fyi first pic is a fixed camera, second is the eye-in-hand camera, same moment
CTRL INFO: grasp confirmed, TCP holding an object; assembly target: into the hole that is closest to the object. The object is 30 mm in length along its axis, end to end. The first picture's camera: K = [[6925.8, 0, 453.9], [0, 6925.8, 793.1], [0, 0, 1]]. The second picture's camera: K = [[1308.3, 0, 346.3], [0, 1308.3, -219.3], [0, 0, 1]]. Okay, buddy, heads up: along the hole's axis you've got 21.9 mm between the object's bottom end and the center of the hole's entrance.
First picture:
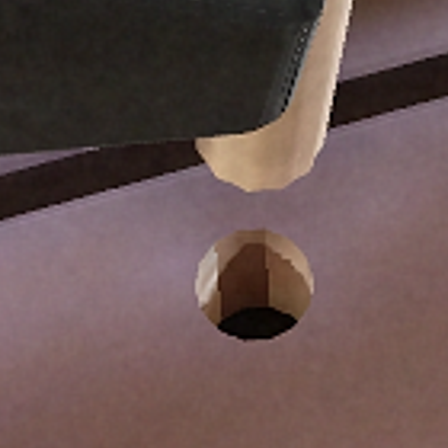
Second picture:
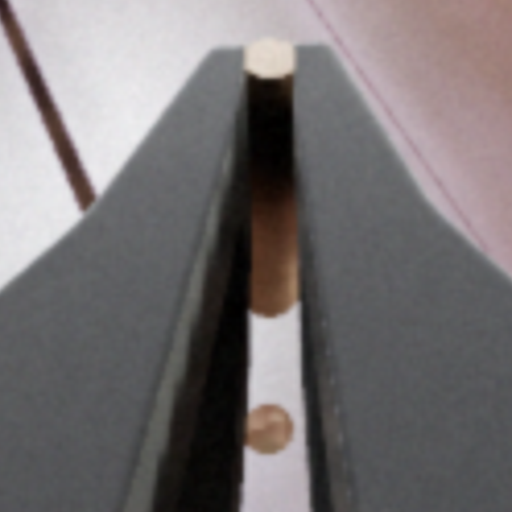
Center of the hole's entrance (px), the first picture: (254, 284)
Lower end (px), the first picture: (258, 135)
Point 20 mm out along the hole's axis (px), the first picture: (245, 149)
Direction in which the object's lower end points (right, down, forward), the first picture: [-0.08, 0.23, 0.97]
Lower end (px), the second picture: (270, 297)
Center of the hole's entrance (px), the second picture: (267, 428)
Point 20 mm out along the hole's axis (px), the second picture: (271, 314)
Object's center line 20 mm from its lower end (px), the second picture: (270, 144)
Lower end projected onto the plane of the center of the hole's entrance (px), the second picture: (266, 423)
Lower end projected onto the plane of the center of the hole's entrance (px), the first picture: (266, 283)
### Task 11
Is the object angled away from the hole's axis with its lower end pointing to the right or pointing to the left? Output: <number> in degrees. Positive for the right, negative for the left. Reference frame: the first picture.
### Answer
-4
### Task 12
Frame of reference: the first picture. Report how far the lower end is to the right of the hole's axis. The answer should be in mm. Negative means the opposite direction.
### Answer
1
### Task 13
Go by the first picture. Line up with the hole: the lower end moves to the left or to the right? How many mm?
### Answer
1 mm left
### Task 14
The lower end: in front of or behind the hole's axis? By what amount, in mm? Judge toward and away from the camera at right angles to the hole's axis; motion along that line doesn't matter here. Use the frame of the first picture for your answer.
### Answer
0 mm
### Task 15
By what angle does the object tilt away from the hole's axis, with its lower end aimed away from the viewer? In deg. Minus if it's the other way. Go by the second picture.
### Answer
-4
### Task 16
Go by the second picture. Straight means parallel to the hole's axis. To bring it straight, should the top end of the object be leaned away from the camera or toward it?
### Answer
Lean it 4 degrees toward the camera.
